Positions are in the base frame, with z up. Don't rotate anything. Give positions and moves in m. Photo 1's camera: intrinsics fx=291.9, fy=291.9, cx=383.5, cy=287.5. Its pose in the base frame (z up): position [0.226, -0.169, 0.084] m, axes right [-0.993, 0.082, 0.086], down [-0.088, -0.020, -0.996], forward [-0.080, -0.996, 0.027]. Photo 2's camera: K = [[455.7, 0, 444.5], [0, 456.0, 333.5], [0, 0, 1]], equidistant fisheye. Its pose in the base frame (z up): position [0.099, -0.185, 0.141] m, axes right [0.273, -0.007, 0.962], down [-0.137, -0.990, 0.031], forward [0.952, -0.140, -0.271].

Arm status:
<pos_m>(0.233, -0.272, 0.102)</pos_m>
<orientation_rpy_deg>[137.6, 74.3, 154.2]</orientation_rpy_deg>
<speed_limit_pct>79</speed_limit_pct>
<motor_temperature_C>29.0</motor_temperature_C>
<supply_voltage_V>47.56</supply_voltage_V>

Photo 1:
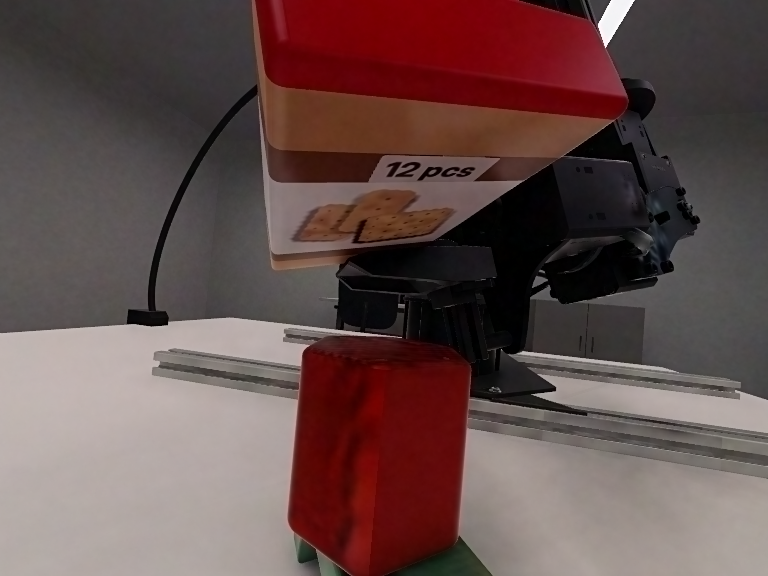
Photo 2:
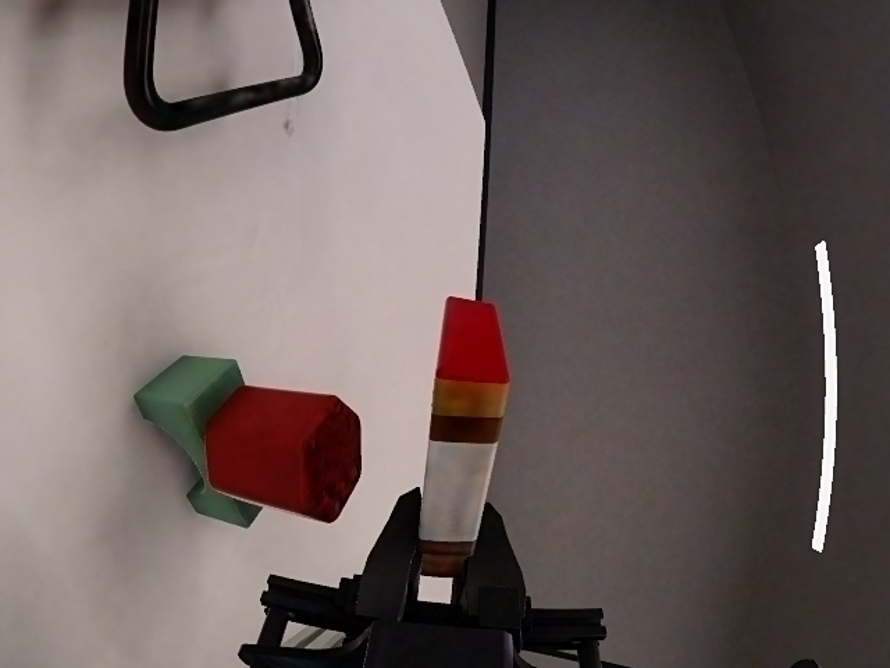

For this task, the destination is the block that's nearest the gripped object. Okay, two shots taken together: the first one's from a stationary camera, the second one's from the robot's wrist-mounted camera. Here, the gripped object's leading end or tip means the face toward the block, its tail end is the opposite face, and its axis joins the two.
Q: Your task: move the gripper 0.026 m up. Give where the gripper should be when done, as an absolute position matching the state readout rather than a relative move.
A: (0.233, -0.272, 0.128)
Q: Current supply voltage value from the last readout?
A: 47.56 V
